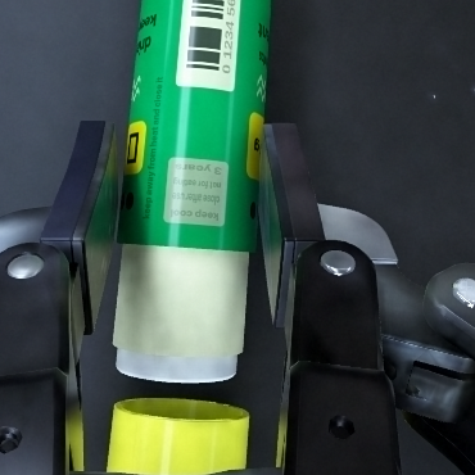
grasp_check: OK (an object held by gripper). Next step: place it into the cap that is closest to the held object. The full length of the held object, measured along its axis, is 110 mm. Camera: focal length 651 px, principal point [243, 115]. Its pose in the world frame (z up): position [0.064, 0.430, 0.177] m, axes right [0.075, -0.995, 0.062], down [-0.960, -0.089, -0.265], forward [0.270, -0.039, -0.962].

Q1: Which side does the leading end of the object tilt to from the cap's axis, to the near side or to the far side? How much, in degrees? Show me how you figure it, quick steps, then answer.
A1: If it were straight, the object would be seen about 84° from end-on
It's seen about 80° from end-on
Its tail end leans 84 - 80 = 4° to the near side, so its leading end points to the far side
=> 4° to the far side
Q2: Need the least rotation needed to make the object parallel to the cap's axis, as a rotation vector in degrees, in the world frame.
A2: [0, 4, -1]
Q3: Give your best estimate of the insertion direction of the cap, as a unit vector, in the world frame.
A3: [-1.00, 0.00, 0.01]
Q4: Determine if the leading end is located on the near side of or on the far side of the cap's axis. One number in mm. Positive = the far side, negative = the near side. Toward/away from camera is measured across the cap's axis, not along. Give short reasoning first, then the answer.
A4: Leading end at [176, 371], cap at [182, 408]
Gap along the axis ≈ 9.4 mm
Pushed straight in, it lands at [171, 420]
Its miss has a component of 13.1 px to the near side
Scale that way ≈ 0.78 px/mm
Offset = 13.1 / 0.78 = 16.8 mm
=> -16.8
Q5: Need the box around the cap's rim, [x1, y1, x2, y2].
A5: [121, 398, 241, 419]
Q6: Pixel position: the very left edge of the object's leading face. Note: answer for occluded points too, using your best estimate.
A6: [115, 368]
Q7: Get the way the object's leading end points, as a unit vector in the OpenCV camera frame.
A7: [-0.07, 0.98, -0.21]
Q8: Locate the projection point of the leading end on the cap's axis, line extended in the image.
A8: [186, 364]
